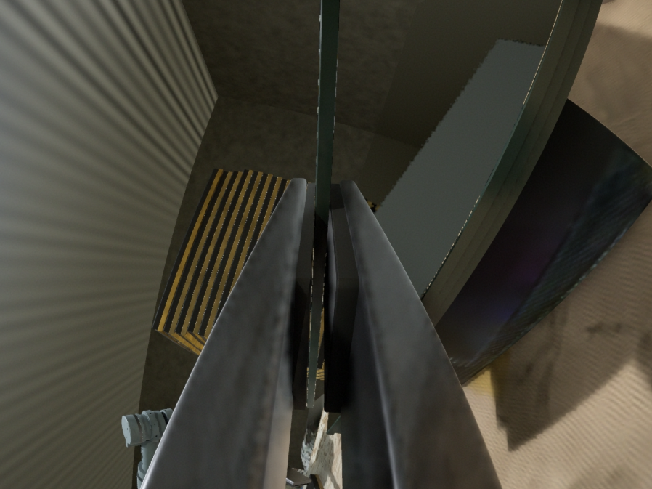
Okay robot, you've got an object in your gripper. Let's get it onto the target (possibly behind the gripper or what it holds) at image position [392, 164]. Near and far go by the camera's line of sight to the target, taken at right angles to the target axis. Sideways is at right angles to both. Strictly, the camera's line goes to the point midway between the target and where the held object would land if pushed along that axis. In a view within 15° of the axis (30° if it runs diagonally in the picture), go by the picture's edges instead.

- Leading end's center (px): (324, 144)
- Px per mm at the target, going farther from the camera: 0.5
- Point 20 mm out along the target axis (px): (346, 150)
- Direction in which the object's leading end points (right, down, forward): [1.00, 0.04, -0.04]
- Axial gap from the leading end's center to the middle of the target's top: 30 mm
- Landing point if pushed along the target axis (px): (389, 163)
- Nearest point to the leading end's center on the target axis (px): (324, 143)

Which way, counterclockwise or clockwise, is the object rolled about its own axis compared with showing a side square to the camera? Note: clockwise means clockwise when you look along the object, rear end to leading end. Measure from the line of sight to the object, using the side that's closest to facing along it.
Clockwise

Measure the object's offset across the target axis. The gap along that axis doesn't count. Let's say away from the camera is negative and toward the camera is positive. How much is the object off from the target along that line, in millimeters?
-7 mm

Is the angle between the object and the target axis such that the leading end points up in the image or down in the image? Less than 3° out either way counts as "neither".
Up

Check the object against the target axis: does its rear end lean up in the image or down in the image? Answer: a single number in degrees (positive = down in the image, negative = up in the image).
13

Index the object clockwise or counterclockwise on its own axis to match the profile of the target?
Counterclockwise

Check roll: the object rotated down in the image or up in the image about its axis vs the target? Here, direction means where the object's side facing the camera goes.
Down
